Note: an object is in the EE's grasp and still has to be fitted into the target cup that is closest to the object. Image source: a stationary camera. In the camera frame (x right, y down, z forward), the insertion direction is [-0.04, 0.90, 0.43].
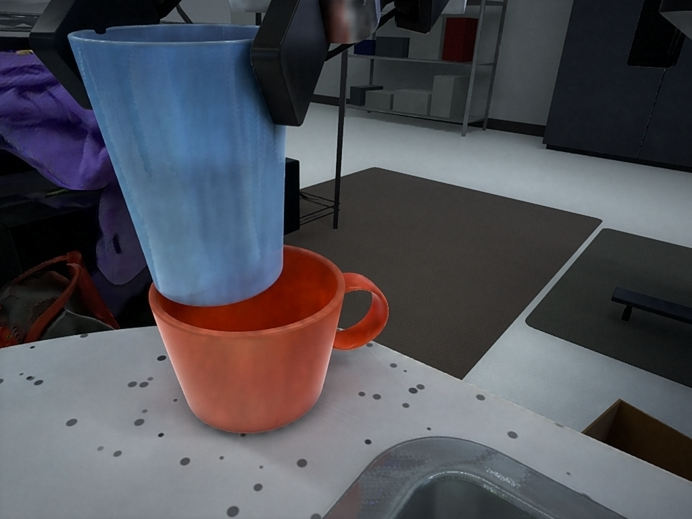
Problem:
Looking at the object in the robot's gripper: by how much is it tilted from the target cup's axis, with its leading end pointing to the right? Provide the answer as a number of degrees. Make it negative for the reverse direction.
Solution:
3
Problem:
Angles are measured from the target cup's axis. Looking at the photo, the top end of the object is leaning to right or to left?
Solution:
left
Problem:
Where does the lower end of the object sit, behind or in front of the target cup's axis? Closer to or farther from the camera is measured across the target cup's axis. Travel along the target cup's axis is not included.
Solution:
Behind
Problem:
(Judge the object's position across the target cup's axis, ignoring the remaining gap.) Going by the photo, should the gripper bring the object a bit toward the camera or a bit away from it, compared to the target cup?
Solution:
A bit toward the camera, 2 mm.
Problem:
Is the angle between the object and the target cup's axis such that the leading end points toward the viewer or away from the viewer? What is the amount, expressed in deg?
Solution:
Away, 4°
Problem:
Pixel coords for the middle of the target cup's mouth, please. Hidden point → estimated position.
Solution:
(250, 280)
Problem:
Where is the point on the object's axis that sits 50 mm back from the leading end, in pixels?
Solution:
(195, 101)
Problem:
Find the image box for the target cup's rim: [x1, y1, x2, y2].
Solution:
[156, 244, 337, 330]
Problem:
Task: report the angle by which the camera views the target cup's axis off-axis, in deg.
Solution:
62°
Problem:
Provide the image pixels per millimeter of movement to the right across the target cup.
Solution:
3.3
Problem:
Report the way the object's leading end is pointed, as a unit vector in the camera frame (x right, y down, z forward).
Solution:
[-0.01, 0.86, 0.51]
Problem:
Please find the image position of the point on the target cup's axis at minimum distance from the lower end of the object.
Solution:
(250, 272)
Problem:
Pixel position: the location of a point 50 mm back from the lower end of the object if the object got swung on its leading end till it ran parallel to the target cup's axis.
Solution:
(205, 98)
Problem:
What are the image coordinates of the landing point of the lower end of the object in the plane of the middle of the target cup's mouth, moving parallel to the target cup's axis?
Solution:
(221, 279)
